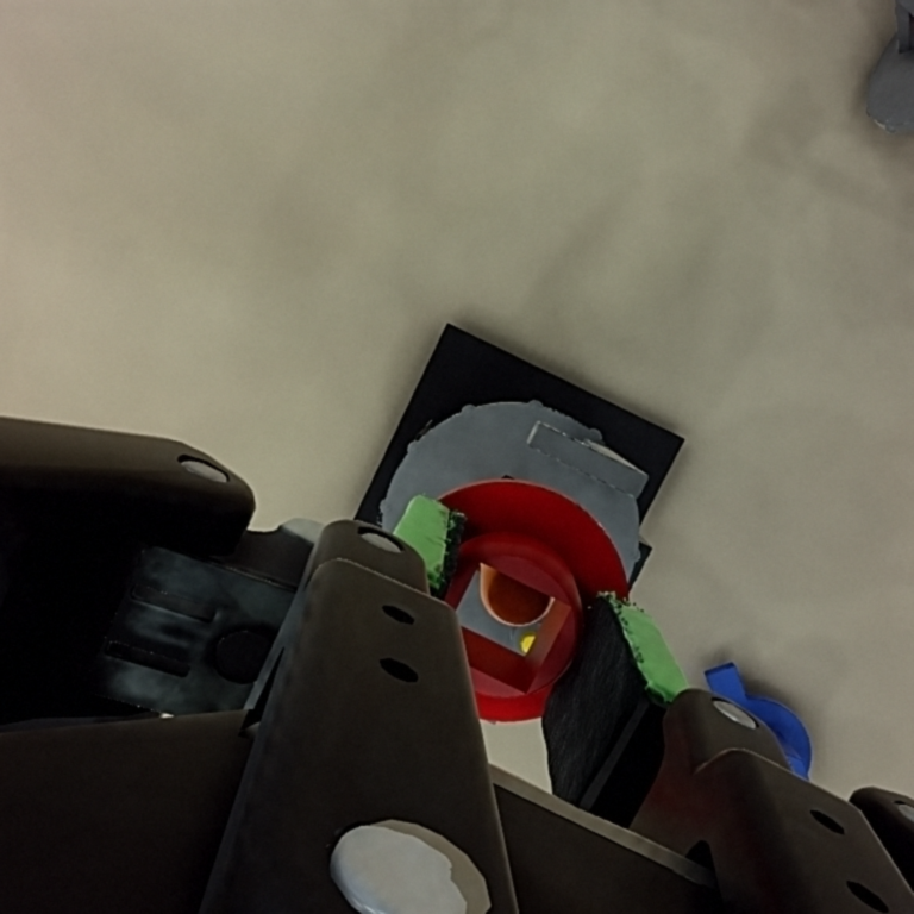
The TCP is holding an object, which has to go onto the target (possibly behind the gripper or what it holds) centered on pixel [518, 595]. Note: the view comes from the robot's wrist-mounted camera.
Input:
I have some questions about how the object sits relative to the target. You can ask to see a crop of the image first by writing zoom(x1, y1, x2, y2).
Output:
zoom(360, 410, 730, 780)
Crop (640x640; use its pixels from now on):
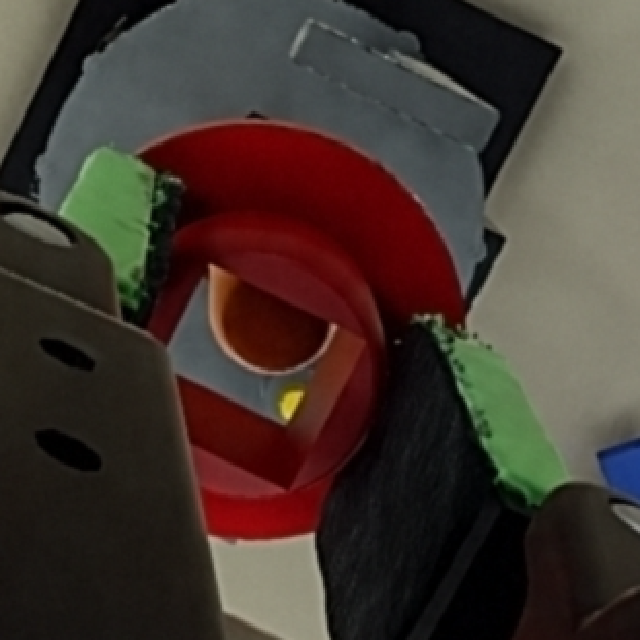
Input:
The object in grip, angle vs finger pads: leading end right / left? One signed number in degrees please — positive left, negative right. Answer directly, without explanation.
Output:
0
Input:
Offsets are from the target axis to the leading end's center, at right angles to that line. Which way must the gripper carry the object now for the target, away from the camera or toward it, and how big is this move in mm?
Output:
Away from the camera, 3 mm.
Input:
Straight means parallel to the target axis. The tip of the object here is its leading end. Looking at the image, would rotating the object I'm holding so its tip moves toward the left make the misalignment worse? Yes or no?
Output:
No
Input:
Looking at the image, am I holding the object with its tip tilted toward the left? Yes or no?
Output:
No
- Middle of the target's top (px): (275, 320)
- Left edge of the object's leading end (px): (45, 344)
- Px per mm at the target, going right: 9.6
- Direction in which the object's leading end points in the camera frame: [0.06, -0.12, 0.99]
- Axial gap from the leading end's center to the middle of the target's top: 11 mm
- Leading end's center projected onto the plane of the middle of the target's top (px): (247, 293)
